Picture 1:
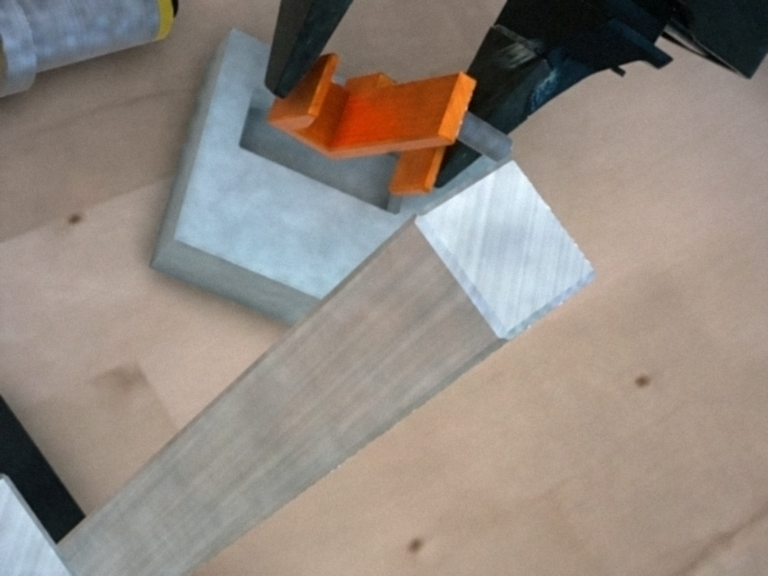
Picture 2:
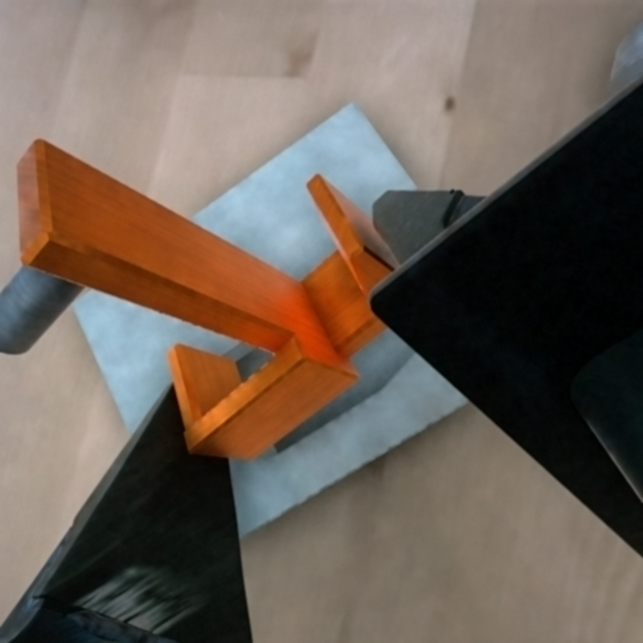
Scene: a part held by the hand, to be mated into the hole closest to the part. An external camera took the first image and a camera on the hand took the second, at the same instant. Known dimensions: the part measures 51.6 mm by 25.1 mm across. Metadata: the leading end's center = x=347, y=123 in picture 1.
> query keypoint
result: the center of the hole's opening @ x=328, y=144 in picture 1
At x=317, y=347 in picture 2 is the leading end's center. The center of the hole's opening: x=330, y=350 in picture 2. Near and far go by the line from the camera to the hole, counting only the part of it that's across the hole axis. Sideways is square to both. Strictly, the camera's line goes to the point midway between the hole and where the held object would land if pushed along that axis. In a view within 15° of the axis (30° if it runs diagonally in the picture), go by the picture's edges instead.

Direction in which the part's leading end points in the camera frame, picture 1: [-0.56, 0.01, 0.83]
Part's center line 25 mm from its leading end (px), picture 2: x=233, y=312
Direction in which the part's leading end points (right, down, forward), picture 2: [0.58, 0.28, 0.76]
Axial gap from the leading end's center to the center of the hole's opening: 13.0 mm
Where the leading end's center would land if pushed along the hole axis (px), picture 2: x=331, y=352
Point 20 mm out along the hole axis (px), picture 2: x=306, y=341
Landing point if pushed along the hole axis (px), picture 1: x=328, y=143
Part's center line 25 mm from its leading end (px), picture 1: x=394, y=115
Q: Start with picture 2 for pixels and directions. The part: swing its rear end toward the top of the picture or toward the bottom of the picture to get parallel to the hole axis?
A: Down
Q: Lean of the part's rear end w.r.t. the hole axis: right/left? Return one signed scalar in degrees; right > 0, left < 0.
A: -21
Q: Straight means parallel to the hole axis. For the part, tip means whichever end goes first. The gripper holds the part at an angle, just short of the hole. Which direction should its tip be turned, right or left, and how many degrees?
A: Left, 21 degrees
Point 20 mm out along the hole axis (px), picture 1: x=357, y=113
